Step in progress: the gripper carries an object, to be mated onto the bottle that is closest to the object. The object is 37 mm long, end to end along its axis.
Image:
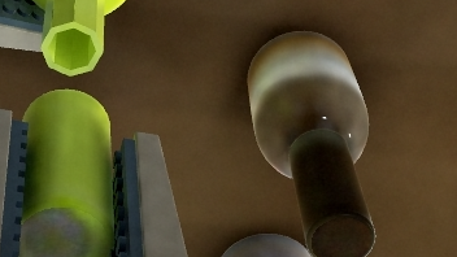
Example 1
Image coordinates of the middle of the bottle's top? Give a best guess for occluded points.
[71, 49]
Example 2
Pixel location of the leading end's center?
[66, 125]
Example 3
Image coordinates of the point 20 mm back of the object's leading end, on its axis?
[64, 186]
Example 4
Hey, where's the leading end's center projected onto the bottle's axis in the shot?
[67, 117]
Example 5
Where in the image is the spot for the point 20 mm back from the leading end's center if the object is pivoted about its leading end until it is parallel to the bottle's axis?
[61, 186]
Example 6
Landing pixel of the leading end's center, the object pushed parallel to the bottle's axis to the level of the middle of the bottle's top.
[70, 56]
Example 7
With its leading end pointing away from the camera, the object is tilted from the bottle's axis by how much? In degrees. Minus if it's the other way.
0
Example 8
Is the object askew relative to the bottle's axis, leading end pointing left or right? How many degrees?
1 deg left
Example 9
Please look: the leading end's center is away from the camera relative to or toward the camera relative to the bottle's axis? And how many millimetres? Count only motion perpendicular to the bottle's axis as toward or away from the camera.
1.8 mm away
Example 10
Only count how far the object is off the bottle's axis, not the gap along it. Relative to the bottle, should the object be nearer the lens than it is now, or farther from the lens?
Nearer
